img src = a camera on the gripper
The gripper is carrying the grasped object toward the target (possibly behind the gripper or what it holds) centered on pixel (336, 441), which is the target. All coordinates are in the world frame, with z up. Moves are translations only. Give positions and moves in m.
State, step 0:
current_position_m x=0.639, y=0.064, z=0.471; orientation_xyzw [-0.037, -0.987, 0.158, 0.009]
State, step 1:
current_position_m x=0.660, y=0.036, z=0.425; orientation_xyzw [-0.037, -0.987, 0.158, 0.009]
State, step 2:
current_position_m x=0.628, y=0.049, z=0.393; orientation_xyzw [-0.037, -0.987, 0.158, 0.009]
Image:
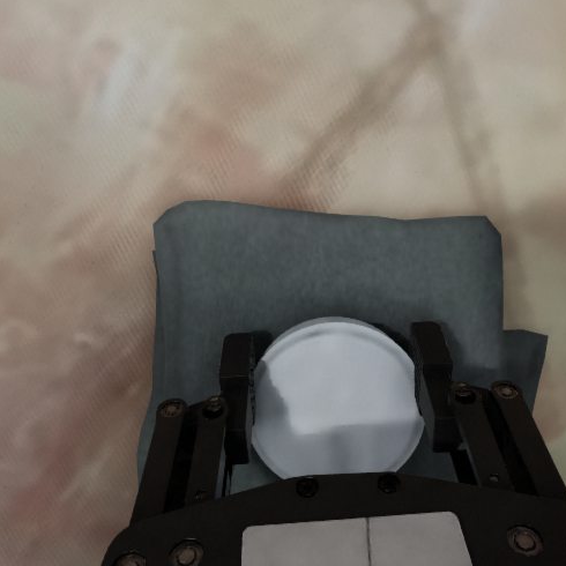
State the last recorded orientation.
[-0.037, -0.987, 0.158, 0.009]
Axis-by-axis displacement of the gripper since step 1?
x=-0.032, y=0.013, z=-0.032
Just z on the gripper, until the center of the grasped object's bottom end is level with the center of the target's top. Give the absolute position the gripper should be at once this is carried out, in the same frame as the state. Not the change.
x=0.628, y=0.049, z=0.389
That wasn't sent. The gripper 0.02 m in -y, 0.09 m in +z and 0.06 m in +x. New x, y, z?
x=0.688, y=0.029, z=0.483
